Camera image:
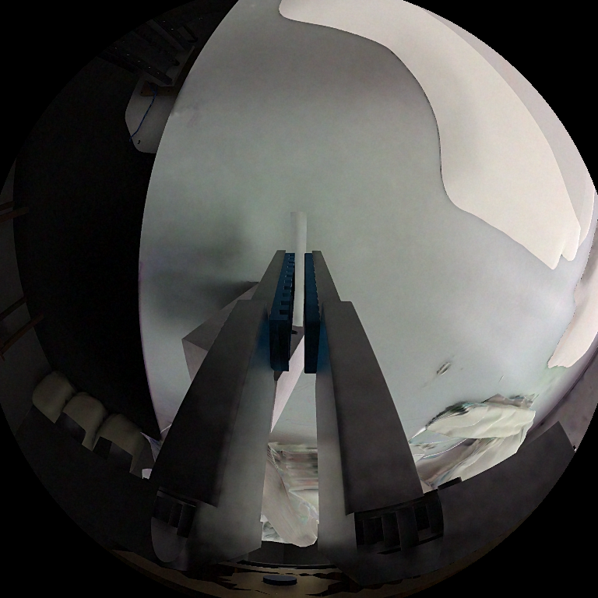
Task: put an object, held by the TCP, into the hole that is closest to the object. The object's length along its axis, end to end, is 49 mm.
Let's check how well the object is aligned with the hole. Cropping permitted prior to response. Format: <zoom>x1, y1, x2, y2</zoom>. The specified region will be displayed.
<zoom>230, 260, 350, 380</zoom>
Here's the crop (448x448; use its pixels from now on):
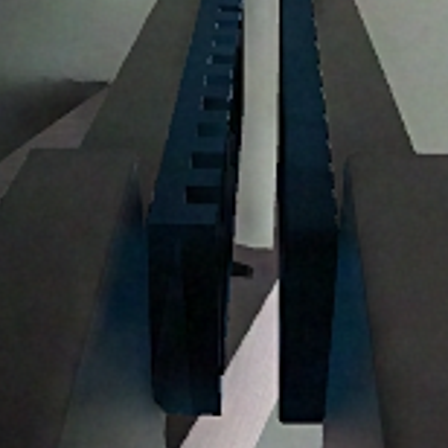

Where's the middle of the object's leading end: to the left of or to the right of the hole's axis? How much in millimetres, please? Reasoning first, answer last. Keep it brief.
Leading end at [252, 245], hole at [217, 265]
Gap along the axis ≈ 4.3 mm
Pushed straight in, it lands at [247, 274]
Its miss has a component of 30.8 px right
Scale that way ≈ 8.23 px/mm
Offset = 30.8 / 8.23 = 3.7 mm
Final answer: 3.7 mm right

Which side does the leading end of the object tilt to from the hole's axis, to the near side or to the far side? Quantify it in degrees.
10° to the near side

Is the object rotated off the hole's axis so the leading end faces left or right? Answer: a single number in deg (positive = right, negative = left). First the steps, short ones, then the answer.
Leading end at [252, 245]
20 mm back along its center line: [253, 79]
If it were straight, that would be at [280, 91]
The difference has a component of 28.2 px left
At about 9.18 px/mm, that's 28.2 / 9.18 = 3.1 mm
Its back end leans asin(3.1 / 20) = 9° that way, so its leading end points right
Final answer: 9

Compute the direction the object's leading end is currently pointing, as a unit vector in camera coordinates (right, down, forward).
[-0.01, 0.96, 0.28]

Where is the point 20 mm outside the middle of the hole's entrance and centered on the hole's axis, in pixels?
[240, 118]

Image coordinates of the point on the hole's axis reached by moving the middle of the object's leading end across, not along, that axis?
[222, 236]

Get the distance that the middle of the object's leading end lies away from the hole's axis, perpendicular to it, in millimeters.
3.8
